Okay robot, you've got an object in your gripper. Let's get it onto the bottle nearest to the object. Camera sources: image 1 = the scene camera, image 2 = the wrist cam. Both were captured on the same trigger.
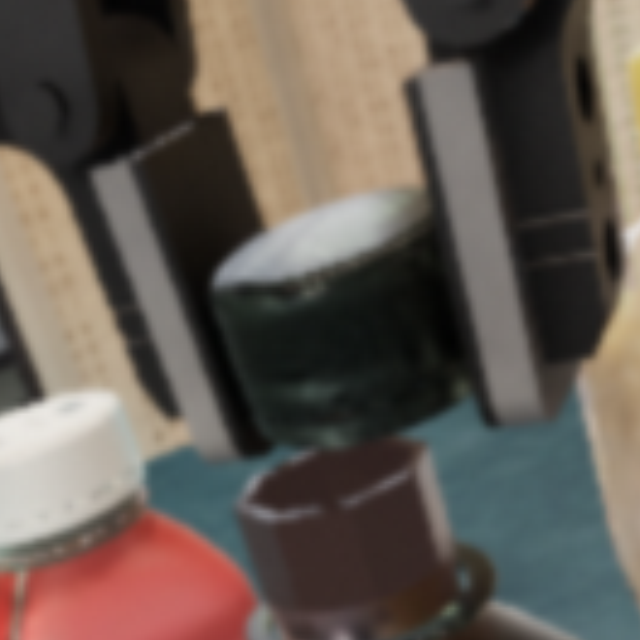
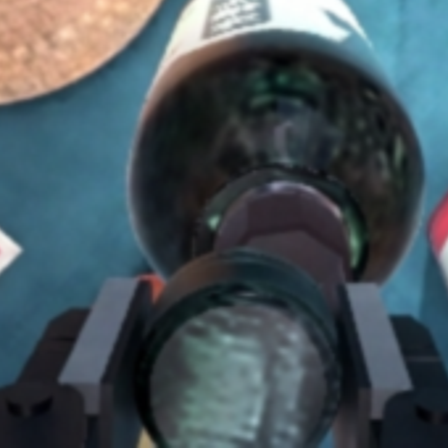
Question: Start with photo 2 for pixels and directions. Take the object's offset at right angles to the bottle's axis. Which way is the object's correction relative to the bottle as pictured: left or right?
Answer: Right

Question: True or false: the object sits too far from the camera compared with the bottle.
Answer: True

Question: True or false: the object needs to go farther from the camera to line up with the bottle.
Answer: False

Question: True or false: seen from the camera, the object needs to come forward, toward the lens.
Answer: True

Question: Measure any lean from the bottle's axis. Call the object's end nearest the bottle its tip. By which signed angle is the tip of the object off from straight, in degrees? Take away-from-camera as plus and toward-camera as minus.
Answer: +7°

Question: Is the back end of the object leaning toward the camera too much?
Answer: Yes

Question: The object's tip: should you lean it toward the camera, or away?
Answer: toward
